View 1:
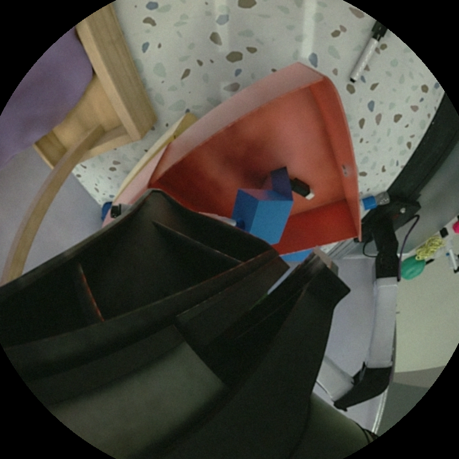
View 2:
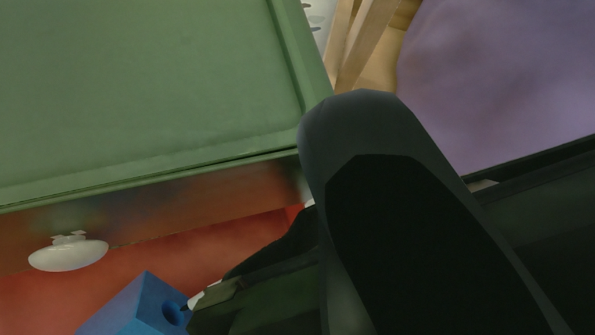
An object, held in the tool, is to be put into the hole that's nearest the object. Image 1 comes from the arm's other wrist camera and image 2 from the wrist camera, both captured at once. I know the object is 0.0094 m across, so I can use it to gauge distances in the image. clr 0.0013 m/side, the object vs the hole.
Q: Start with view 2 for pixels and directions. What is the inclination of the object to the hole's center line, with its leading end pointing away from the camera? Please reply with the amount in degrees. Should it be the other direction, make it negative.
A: -2
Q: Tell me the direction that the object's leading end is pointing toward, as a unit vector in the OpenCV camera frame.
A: [-0.88, 0.46, 0.07]
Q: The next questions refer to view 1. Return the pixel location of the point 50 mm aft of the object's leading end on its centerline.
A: (183, 217)
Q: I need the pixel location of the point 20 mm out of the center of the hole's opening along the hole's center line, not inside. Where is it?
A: (219, 227)
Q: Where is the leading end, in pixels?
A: (238, 223)
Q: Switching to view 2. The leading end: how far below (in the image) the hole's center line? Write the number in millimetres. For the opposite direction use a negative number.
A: 1.1
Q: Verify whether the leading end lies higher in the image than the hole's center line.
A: No
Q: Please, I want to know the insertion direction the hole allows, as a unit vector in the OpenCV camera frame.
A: [-0.76, 0.65, 0.10]
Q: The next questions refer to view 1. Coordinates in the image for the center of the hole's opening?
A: (240, 225)
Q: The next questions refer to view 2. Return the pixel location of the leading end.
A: (180, 310)
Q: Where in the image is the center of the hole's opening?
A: (173, 312)
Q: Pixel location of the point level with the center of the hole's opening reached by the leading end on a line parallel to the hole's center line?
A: (176, 313)
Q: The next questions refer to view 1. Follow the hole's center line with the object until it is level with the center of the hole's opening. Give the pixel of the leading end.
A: (240, 223)
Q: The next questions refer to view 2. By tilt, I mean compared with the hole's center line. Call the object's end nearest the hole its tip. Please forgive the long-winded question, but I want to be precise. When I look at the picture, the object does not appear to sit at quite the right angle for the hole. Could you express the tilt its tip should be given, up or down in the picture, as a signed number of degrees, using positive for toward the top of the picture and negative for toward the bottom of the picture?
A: -13°
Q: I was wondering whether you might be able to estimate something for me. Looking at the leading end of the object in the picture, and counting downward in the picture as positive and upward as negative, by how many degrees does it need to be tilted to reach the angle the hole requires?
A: +13°
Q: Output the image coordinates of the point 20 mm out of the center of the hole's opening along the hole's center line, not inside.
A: (208, 283)
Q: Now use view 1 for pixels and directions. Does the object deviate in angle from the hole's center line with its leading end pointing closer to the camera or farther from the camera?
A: Farther
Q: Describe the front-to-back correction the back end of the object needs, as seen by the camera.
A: Leaning away from the camera
